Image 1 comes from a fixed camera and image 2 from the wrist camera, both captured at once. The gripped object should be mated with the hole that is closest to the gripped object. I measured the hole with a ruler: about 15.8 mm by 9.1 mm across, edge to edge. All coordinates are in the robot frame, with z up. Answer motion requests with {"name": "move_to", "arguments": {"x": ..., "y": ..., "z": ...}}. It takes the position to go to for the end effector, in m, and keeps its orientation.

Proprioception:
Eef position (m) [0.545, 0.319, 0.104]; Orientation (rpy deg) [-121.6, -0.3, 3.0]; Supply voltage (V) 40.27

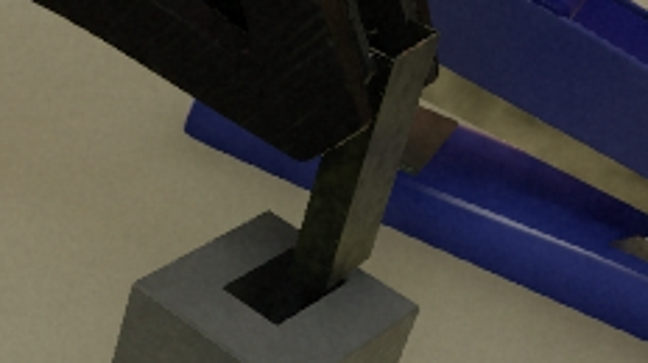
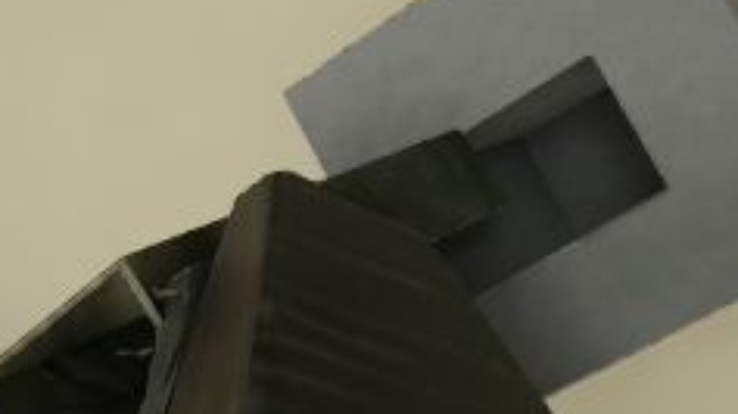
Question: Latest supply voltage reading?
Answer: 40.27 V
